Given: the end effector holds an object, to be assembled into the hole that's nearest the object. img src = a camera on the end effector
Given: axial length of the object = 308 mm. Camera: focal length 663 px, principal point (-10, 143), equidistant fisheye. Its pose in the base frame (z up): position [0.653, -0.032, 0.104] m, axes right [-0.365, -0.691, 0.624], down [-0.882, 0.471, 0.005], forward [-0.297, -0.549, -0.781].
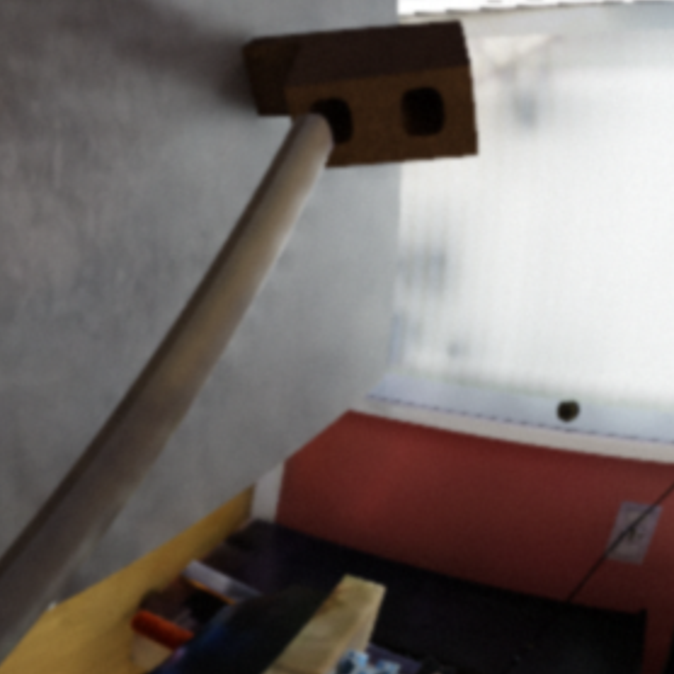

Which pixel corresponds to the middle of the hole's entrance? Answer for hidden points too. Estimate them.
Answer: (330, 121)
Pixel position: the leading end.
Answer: (315, 131)
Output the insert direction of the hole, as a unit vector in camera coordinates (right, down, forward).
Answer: [0.54, -0.46, 0.70]
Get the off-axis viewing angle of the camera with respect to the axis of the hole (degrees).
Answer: 26.9 degrees
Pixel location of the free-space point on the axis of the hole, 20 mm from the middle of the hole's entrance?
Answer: (319, 160)
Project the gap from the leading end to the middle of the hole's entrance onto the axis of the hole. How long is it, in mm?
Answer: 16 mm
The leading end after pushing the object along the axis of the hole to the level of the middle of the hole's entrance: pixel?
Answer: (323, 102)
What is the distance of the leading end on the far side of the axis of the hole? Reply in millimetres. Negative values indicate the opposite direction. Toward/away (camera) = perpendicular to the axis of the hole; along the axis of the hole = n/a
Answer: -4
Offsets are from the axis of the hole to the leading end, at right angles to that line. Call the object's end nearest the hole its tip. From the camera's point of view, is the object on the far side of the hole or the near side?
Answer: The near side
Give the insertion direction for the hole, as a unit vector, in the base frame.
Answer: [0.00, -0.98, -0.21]
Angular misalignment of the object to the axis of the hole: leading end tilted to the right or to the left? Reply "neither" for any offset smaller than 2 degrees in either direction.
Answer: right
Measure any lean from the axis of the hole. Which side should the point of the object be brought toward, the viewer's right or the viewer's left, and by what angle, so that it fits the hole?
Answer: The viewer's left, 7.7°
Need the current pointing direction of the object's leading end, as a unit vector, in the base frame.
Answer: [0.15, -0.99, 0.01]
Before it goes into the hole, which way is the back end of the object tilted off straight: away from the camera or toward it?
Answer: The back end is tilted 13.3° away from the camera.
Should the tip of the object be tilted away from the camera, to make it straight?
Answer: Yes
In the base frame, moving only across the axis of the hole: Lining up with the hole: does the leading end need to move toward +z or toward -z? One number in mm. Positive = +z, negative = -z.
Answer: 1
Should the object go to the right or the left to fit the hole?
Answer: It should go to the right.
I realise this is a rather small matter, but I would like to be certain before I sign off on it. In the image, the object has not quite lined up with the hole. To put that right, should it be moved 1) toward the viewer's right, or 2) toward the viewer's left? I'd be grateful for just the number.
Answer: 1
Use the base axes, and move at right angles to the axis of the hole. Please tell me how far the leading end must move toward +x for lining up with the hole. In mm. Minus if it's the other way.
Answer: -5
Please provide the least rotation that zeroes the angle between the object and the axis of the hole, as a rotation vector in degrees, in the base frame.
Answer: [13, 2, -8]
